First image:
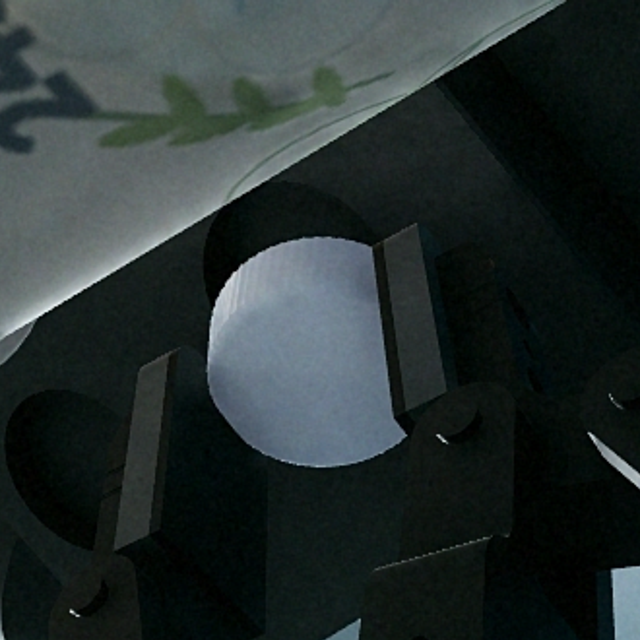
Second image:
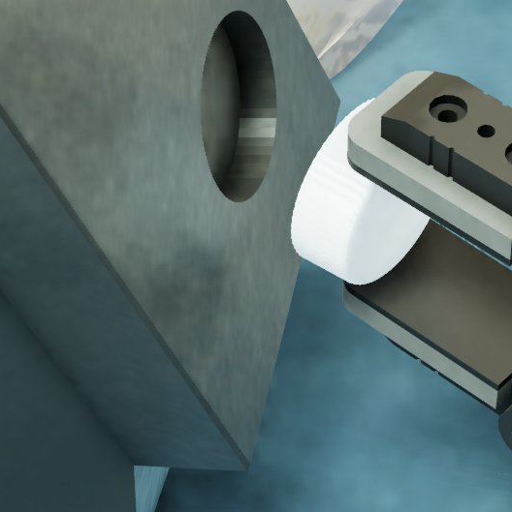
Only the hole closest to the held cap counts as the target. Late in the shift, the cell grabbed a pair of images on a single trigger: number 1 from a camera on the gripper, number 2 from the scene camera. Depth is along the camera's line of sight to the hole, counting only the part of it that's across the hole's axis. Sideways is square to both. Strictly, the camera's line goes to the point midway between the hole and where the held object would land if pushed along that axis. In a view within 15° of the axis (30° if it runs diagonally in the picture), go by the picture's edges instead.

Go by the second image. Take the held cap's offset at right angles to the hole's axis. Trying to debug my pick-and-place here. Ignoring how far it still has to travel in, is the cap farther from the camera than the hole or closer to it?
Farther
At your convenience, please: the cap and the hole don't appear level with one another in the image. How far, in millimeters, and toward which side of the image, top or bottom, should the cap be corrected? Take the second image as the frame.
Toward the top, 12.5 mm
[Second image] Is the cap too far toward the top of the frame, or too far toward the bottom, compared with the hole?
Too far toward the bottom
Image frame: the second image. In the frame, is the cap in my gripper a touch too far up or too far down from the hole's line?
down
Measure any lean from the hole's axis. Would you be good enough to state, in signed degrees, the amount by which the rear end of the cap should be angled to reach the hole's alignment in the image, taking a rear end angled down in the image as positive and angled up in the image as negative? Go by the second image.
-26°
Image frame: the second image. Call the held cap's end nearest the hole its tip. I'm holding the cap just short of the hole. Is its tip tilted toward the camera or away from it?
Away from the camera.
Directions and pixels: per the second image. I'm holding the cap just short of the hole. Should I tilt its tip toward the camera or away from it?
Toward the camera.
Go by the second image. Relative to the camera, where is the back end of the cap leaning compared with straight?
Toward the camera
